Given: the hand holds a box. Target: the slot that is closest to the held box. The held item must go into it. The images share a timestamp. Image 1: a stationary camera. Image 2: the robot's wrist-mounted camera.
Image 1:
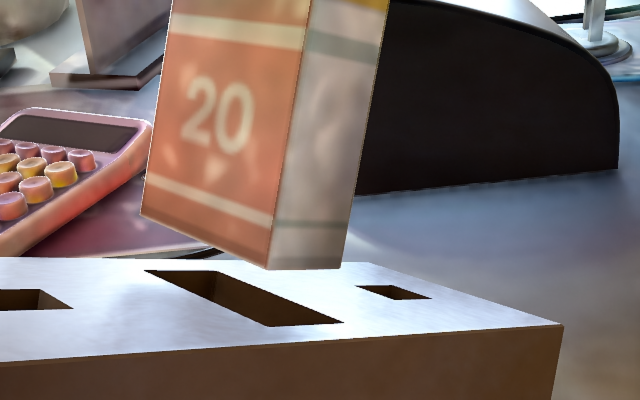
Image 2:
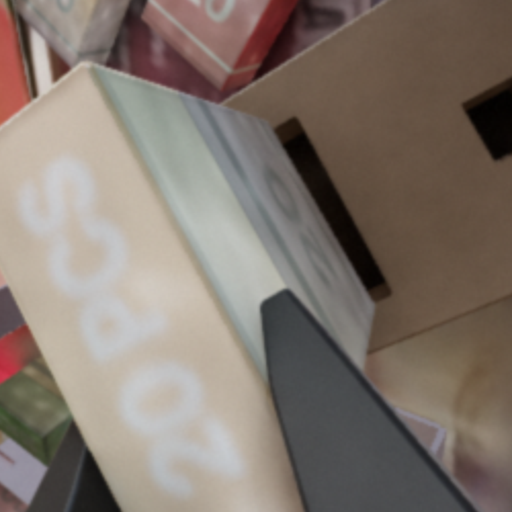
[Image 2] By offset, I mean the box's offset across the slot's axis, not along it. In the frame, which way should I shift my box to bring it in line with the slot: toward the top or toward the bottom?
top
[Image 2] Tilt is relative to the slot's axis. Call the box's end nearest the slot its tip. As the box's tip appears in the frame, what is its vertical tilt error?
Tip tilted up
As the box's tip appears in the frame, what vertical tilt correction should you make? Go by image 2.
Tip tilted down
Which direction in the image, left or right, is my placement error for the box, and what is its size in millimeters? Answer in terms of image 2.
Left, 3.4 mm
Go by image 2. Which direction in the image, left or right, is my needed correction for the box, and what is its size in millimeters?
Right, 3.4 mm
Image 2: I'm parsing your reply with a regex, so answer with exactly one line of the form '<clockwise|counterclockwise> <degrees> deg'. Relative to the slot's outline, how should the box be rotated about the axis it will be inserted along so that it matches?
clockwise 2 deg
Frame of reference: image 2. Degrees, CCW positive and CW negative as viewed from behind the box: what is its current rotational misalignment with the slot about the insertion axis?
2°
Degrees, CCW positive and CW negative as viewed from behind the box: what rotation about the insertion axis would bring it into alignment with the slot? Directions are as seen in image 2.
-2°
